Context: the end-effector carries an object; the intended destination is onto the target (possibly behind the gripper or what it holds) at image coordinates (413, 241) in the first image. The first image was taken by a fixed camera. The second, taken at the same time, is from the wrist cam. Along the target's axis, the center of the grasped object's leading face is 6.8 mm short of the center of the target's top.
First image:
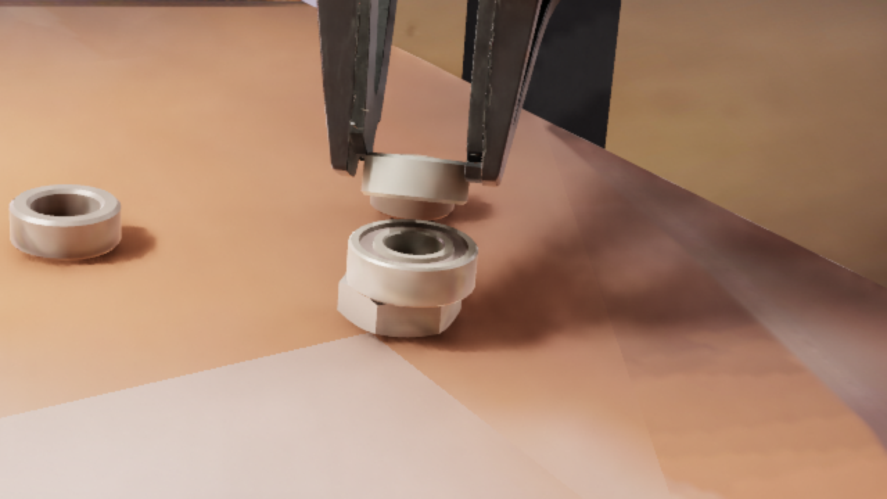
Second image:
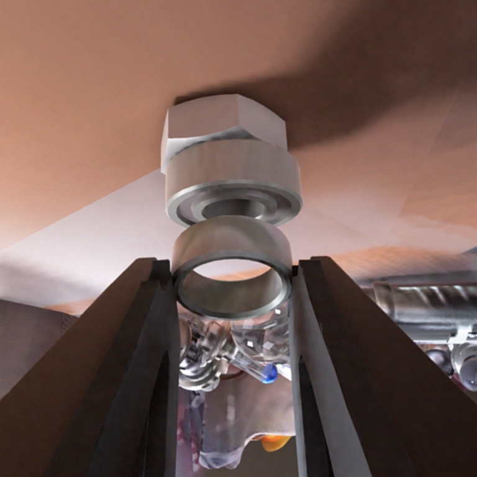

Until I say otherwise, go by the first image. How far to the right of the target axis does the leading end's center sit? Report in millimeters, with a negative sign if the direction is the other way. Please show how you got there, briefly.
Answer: Leading end at (414, 199), target at (413, 241)
Gap along the axis ≈ 6.8 mm
Pushed straight on, it lands at (411, 238)
Its miss has a component of 2.1 px to the left
Scale that way ≈ 6.04 px/mm
Offset = 2.1 / 6.04 = 0.3 mm
Final answer: -0.3

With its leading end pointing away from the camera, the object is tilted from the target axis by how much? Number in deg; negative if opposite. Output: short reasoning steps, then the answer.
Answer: If it were straight, the object would be seen about 69° from end-on
It's seen about 89° from end-on
Its rear end leans 89 - 69 = 20° further from the camera, so its leading end points nearer to the camera
Final answer: -20

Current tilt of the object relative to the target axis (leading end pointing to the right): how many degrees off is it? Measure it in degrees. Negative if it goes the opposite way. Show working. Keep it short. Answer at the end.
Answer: Leading end at (414, 199)
10 mm back along its center line: (420, 139)
If it were straight, that would be at (417, 142)
The difference has a component of 2.4 px to the right
At about 6.14 px/mm, that's 2.4 / 6.14 = 0.4 mm
Its rear end leans asin(0.4 / 10) = 2° that way, so its leading end points to the left
Final answer: -2

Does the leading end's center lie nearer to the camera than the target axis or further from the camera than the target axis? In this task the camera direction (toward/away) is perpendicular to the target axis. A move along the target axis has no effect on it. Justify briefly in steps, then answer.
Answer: The first image: leading end at (414, 199), target at (413, 241)
The second image: leading end at (231, 251), target at (234, 213)
Let g be the gap along the axis, d the offset away from the first image's camera, and s the offset to the right in the first image
s ≈ -0.4 mm
In the first image it looks 6.9 mm out along the axis: 0.93 g + 0.38 d = 6.9
In the second image it looks 5.8 mm out along the axis: 0.93 g - 0.38 d - 0.04 s = 5.8
Solving: g = 6.8 mm, d = 1.5 mm
Final answer: Further
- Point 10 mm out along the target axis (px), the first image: (417, 184)
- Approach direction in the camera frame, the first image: [-0.06, 0.92, 0.38]
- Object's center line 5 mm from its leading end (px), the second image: (232, 279)
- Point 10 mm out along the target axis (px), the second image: (235, 274)
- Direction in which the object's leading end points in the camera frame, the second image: [-0.03, -0.77, 0.63]
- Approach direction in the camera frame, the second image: [-0.02, -0.94, 0.33]
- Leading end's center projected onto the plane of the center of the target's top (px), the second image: (230, 209)
